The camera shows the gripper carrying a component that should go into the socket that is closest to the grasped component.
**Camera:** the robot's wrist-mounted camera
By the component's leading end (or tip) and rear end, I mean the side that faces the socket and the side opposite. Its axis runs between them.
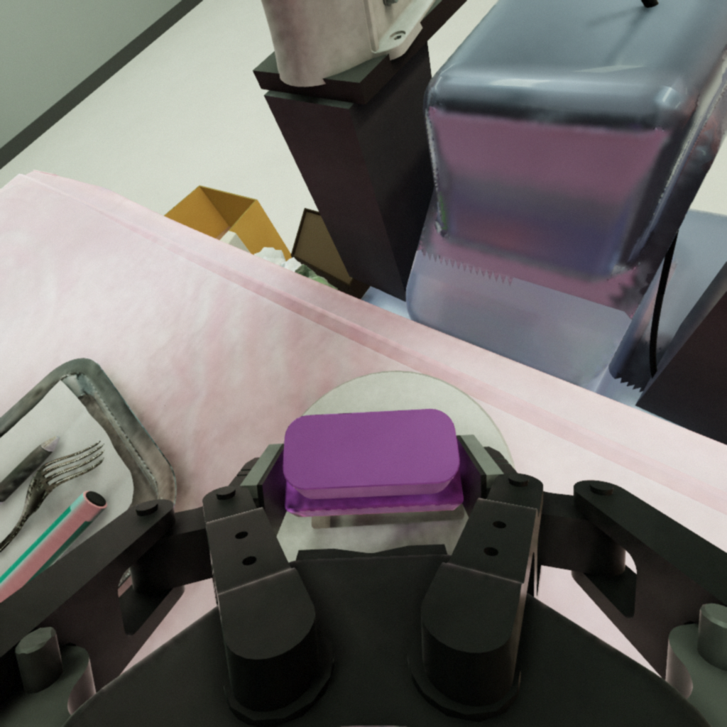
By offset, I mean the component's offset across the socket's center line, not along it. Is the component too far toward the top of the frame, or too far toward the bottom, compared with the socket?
Too far toward the top
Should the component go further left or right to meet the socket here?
right
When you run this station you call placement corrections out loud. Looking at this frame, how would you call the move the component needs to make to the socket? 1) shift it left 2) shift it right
2
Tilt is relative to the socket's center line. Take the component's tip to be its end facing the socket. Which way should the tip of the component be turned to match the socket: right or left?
Right
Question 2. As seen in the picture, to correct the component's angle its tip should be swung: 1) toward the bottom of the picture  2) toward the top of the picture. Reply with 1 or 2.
1
